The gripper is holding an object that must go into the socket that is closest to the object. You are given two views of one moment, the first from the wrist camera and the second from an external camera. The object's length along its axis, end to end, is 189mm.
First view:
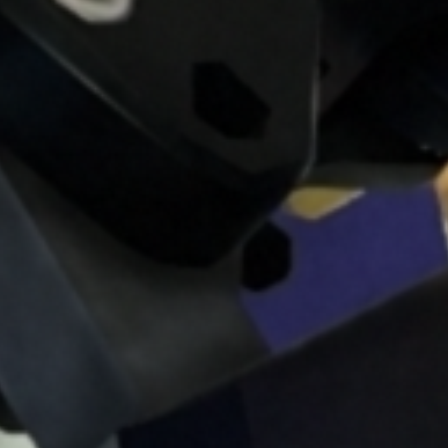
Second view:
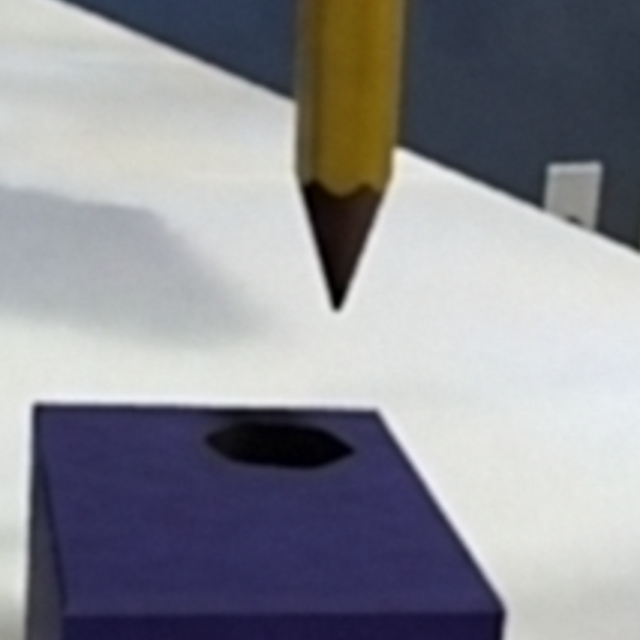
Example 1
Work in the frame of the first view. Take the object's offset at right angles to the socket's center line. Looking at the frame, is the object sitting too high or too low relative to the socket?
Too high

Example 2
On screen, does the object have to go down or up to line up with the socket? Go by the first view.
Down
